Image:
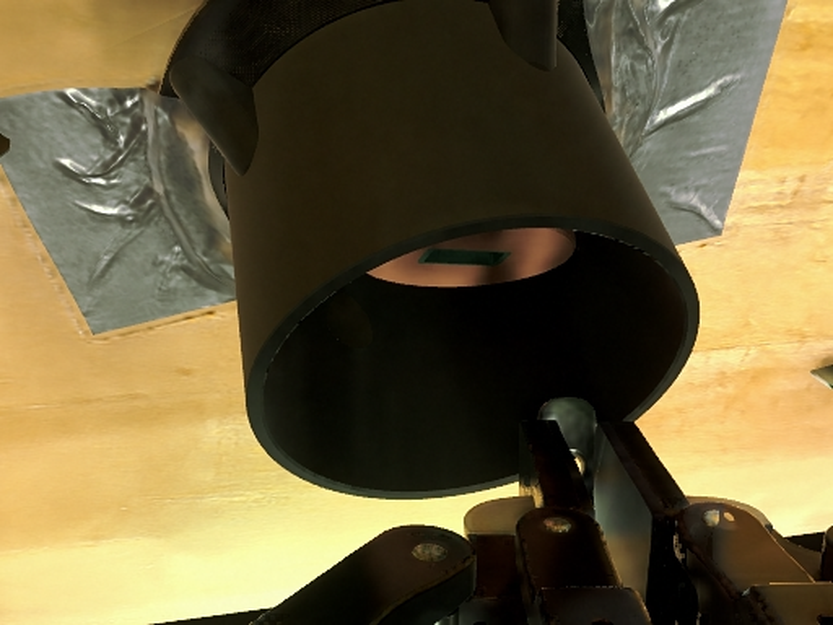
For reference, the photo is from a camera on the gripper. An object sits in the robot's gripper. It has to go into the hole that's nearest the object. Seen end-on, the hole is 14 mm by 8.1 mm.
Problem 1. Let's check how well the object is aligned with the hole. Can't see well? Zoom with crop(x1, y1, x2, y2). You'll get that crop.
crop(360, 150, 730, 520)
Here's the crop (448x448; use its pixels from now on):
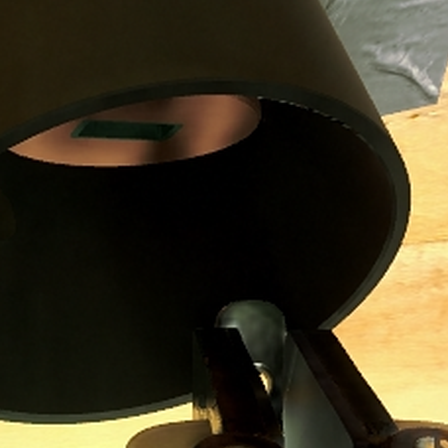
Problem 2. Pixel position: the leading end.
(248, 301)
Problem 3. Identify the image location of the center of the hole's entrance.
(125, 130)
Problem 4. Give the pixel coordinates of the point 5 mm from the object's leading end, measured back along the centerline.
(249, 333)
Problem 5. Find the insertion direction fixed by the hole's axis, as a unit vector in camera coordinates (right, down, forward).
[-0.04, -0.97, 0.24]
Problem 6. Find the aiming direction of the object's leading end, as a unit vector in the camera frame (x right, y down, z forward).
[-0.02, -0.98, 0.22]
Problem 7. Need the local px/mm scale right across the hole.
6.4
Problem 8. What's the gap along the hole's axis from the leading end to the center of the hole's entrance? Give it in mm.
26.2 mm
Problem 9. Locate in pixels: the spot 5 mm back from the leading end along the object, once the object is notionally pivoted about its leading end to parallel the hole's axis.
(250, 333)
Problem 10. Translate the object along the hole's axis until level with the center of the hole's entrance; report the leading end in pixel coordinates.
(236, 144)
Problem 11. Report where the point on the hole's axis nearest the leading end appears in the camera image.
(134, 297)
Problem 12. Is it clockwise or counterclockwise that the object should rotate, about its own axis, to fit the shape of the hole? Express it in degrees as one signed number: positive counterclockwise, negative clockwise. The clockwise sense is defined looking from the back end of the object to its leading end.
-12
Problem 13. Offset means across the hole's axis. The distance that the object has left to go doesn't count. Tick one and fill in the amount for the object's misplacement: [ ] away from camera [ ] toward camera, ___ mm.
Away from camera, 11.5 mm
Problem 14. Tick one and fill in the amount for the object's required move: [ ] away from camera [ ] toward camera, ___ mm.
Toward camera, 11.5 mm
